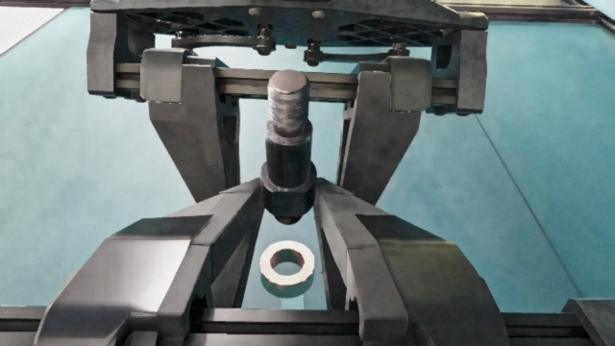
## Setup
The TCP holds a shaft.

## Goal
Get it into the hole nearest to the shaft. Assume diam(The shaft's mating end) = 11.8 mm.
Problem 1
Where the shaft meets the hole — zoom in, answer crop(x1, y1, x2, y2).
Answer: crop(170, 96, 420, 346)
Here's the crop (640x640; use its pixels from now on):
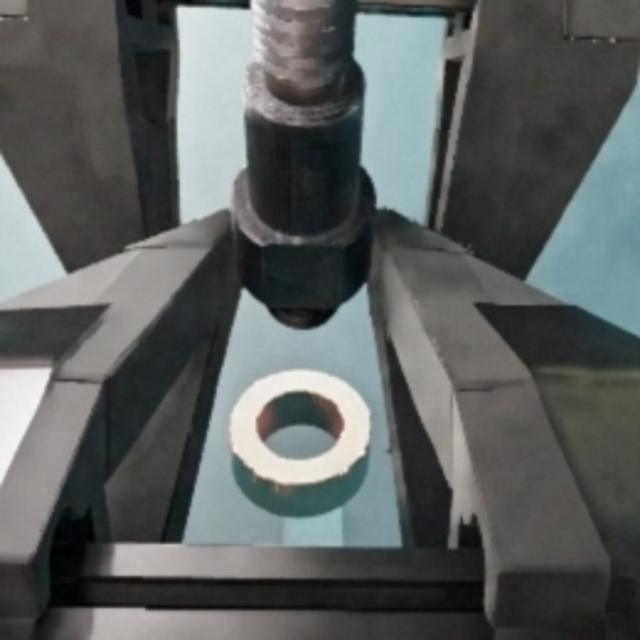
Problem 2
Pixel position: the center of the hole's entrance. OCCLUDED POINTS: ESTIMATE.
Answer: (300, 424)
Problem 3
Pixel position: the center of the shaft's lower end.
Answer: (301, 302)
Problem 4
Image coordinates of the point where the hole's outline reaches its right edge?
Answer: (344, 423)
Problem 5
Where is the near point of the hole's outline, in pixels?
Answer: (300, 460)
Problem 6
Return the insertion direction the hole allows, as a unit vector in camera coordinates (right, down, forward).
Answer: [-0.03, 0.77, 0.64]
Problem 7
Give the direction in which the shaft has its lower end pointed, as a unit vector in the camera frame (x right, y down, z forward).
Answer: [-0.04, 0.63, 0.77]
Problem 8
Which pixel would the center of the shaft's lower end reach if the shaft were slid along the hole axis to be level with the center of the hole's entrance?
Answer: (302, 431)
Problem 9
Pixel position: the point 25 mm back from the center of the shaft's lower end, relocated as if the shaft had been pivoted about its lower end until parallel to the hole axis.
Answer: (301, 176)
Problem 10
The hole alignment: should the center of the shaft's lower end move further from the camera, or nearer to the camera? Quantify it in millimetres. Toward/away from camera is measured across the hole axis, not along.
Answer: 1.6 mm further
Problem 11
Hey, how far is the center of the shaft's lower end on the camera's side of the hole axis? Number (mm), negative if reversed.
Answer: 1.6
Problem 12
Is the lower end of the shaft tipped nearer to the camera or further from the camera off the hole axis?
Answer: further
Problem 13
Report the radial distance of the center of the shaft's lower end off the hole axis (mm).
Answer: 1.6
